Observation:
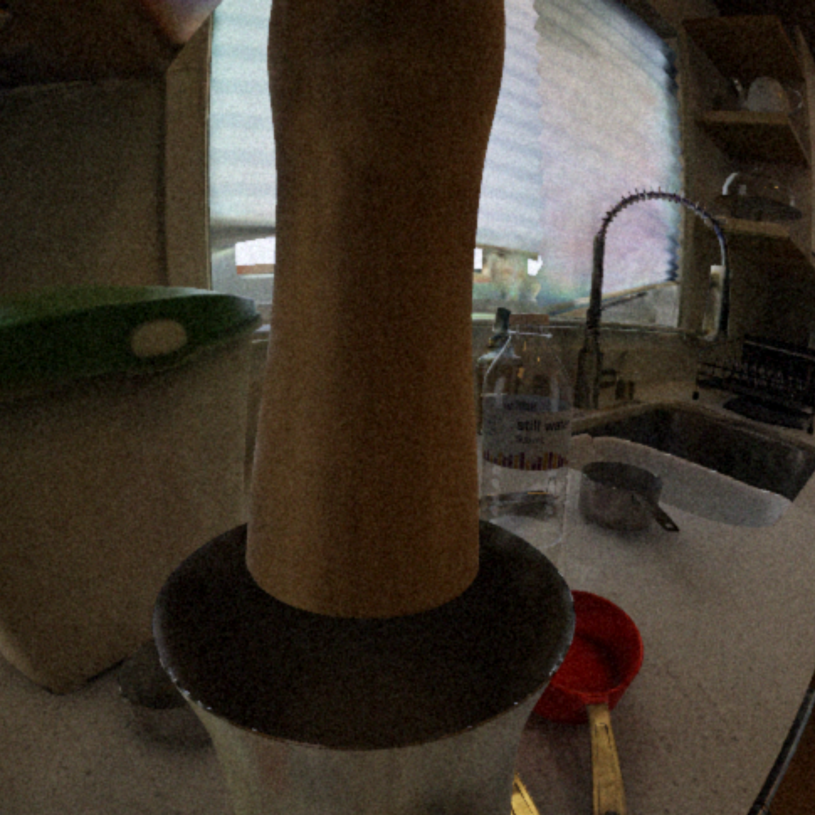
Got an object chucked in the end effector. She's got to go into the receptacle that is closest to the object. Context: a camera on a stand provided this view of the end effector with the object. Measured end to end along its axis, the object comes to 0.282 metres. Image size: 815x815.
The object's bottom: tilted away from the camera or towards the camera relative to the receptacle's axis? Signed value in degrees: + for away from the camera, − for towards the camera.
-3
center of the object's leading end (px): (362, 561)
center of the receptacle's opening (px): (362, 588)
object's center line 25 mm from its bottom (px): (366, 427)
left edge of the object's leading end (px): (250, 559)
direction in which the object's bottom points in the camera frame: [-0.04, 0.91, 0.41]
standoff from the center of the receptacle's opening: 5.7 mm
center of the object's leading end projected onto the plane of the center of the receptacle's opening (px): (363, 587)
